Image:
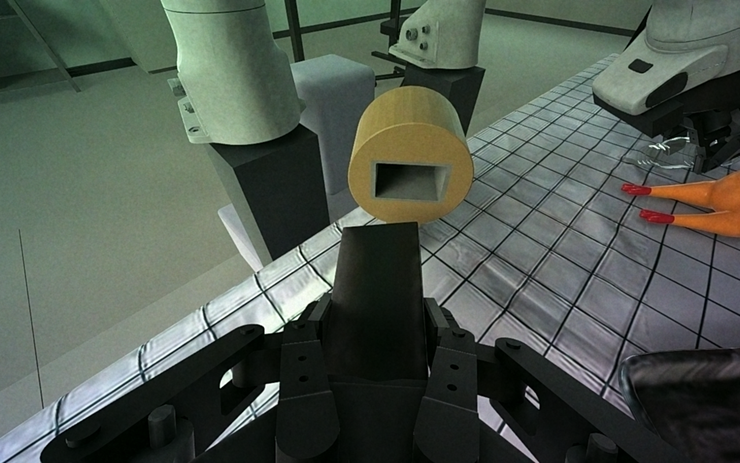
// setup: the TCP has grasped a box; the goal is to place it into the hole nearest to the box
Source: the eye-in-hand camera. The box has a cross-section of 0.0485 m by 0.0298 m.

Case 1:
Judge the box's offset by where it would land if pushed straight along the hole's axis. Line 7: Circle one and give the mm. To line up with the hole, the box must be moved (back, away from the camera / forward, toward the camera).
Forward, toward the camera, 13.7 mm

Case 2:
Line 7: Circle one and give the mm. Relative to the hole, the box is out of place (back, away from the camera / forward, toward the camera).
Back, away from the camera, 13.7 mm

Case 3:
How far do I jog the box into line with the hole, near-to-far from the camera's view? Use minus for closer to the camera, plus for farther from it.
-13.7 mm

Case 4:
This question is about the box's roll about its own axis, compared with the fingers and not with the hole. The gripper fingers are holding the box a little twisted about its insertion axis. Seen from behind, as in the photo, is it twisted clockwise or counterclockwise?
Counterclockwise

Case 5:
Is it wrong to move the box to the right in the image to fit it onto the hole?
No

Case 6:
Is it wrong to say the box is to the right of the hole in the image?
Yes

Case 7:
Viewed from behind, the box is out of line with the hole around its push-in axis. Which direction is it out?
Counterclockwise
